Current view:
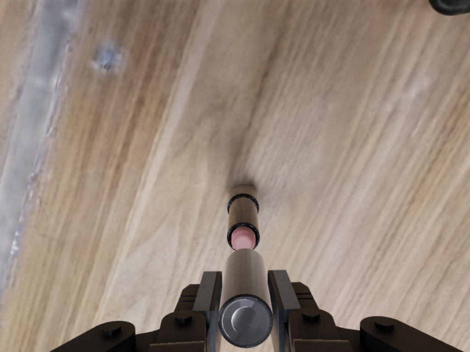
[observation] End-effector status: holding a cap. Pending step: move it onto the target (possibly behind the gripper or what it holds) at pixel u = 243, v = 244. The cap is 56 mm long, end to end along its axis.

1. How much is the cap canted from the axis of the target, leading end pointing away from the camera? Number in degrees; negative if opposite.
11
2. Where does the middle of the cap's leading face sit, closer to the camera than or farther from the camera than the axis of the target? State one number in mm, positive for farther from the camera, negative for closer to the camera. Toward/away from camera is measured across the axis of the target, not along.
10
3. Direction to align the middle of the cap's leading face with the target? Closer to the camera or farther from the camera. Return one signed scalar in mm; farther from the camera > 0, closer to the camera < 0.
-10
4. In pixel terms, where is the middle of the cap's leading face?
[245, 268]
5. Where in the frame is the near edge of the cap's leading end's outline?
[245, 248]
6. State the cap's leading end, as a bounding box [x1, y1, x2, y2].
[225, 248, 265, 287]
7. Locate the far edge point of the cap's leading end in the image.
[245, 287]
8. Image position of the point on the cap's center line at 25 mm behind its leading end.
[245, 287]
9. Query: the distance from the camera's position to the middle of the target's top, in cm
19.0 cm
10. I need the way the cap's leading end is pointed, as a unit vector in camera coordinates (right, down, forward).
[0.02, -0.08, 1.00]
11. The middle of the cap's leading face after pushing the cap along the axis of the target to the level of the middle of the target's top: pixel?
[245, 262]
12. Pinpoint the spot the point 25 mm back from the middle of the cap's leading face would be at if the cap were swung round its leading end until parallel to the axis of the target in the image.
[245, 298]
